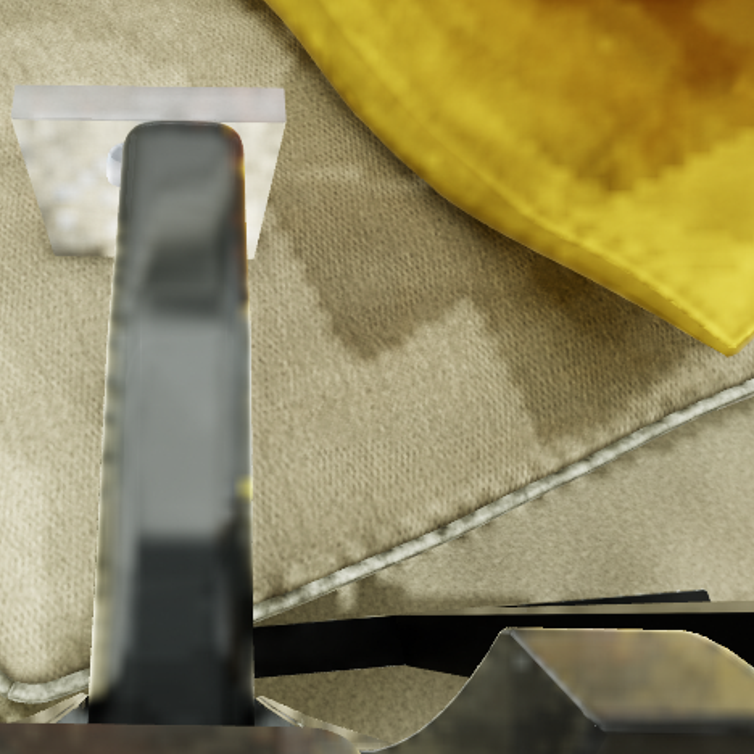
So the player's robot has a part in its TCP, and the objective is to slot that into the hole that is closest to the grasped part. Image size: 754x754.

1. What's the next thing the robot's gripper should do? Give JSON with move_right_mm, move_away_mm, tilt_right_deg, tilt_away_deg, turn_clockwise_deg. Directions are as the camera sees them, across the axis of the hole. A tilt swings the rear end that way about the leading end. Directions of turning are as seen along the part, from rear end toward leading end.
{"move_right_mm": -7.0, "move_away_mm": 15.1, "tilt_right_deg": 0, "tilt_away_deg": -8, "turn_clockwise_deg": 0}
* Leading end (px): [183, 137]
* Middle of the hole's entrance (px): [163, 167]
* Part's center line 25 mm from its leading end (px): [182, 201]
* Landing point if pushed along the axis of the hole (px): [183, 131]
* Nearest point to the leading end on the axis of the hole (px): [163, 173]
